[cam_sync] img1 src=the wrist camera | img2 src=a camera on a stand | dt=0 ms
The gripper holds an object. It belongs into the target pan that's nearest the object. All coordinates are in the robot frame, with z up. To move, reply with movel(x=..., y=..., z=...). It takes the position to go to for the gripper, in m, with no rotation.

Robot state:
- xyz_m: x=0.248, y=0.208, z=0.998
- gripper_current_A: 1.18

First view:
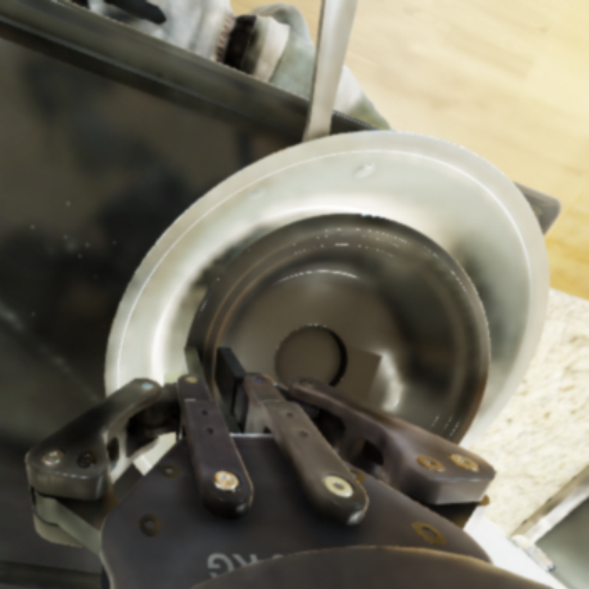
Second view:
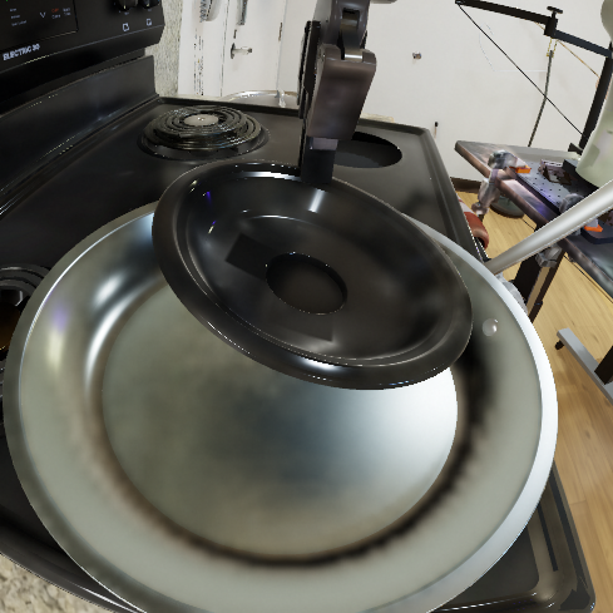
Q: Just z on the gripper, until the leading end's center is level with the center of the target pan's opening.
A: movel(x=0.248, y=0.208, z=0.989)
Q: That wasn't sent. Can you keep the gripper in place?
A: movel(x=0.248, y=0.208, z=0.998)
